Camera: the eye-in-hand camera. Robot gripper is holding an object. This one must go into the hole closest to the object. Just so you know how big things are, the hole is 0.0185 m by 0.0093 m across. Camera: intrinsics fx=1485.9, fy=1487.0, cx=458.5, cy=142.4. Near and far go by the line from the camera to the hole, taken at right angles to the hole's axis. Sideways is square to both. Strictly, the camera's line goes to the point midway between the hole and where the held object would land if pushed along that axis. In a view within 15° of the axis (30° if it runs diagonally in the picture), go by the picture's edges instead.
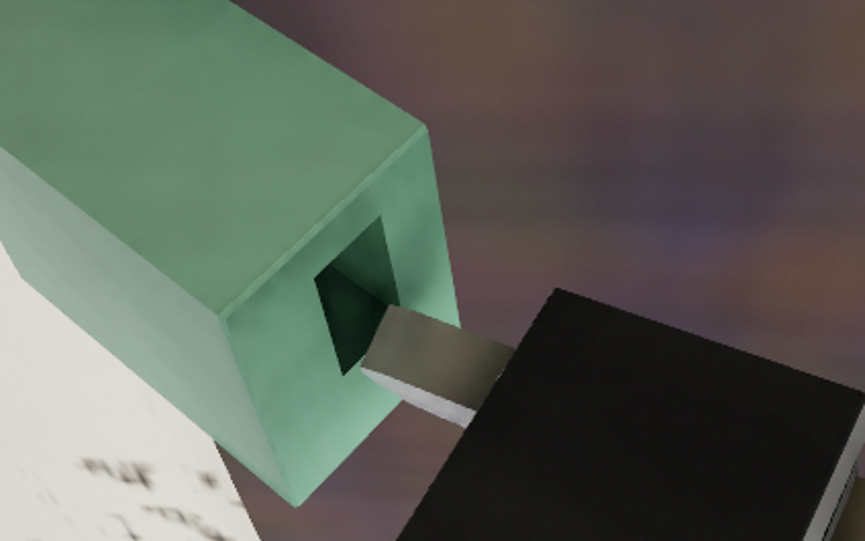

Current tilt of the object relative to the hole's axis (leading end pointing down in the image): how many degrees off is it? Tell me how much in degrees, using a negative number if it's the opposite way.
13.2

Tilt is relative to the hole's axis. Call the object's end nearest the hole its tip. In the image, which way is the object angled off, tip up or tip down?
Tip down

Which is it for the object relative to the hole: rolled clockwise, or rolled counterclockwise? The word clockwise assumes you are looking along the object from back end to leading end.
counterclockwise

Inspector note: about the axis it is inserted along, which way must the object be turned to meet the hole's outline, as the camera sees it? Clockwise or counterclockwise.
clockwise

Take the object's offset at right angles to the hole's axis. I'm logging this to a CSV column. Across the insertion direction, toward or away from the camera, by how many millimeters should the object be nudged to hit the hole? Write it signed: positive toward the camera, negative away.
6

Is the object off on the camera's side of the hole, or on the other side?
the other side
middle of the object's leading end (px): (387, 350)
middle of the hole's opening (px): (361, 298)
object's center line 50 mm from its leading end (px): (861, 535)
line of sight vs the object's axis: 62.4°
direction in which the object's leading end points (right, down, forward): [-0.85, -0.26, 0.46]
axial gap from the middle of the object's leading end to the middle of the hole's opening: 3 mm
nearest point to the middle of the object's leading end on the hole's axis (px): (381, 313)
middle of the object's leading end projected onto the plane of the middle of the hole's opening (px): (367, 335)
